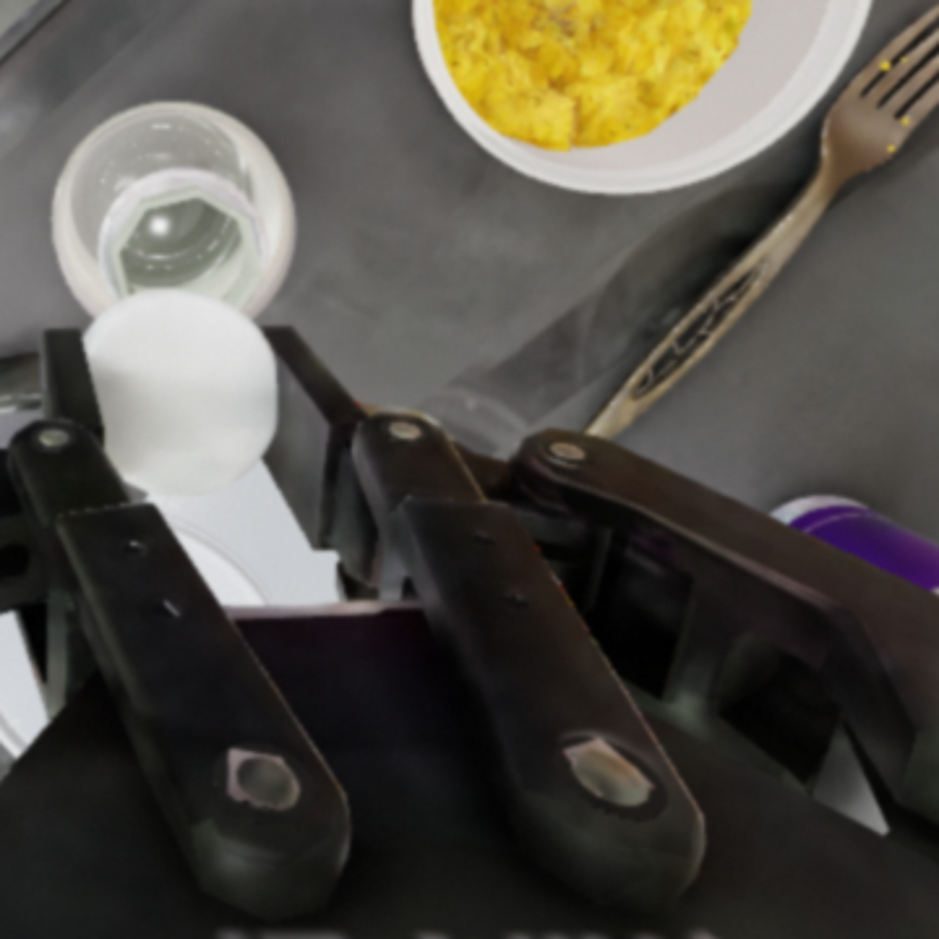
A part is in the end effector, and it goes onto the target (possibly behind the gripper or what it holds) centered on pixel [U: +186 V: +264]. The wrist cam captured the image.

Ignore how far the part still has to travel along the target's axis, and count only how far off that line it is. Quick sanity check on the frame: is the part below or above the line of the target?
Below
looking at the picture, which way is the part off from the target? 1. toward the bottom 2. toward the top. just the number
1
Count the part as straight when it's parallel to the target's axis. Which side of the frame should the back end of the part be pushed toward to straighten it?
Left
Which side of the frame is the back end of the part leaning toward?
Right
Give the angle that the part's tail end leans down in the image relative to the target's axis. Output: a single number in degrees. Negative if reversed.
-11
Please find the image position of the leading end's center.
(166, 384)
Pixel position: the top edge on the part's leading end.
(165, 288)
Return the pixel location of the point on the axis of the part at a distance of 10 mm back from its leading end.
(176, 390)
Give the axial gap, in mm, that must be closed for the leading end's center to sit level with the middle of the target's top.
Hard to tell from nearly end-on: probably 13 to 31 mm. A look from the side would help.
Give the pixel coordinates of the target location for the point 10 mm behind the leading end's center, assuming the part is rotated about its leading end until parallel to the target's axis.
(169, 401)
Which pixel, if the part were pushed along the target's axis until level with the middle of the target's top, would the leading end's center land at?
(162, 362)
